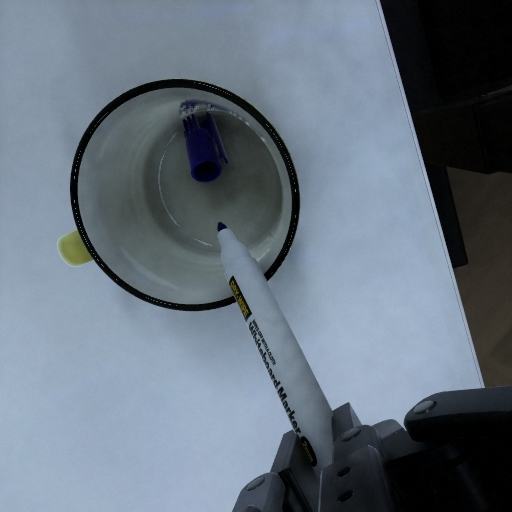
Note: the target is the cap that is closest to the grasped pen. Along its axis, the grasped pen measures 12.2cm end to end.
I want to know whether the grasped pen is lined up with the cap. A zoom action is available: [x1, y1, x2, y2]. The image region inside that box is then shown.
[130, 110, 280, 260]
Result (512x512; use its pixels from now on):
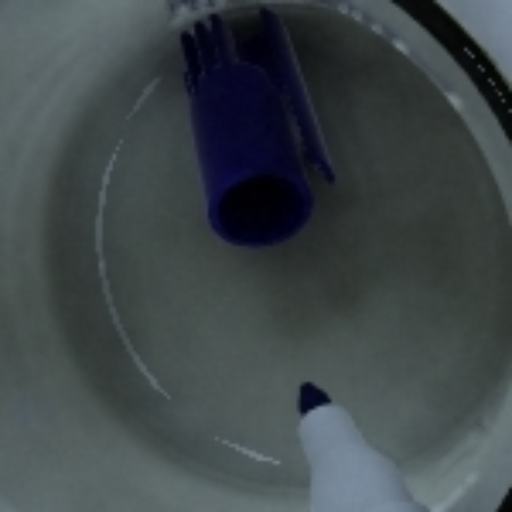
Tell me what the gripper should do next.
Swing the grasped pen's tail end 9° left, pivoting on its leading end. Then push it straight in.
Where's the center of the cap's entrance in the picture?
(261, 209)
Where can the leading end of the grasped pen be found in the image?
(305, 385)
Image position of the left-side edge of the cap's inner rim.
(217, 219)
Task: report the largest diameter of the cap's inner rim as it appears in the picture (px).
88
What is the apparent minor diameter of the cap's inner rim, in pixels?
66
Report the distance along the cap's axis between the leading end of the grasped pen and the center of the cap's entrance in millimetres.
33 mm
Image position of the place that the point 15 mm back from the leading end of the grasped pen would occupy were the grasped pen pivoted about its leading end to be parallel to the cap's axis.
(326, 470)
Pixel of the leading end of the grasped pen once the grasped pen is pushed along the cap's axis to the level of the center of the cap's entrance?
(263, 218)
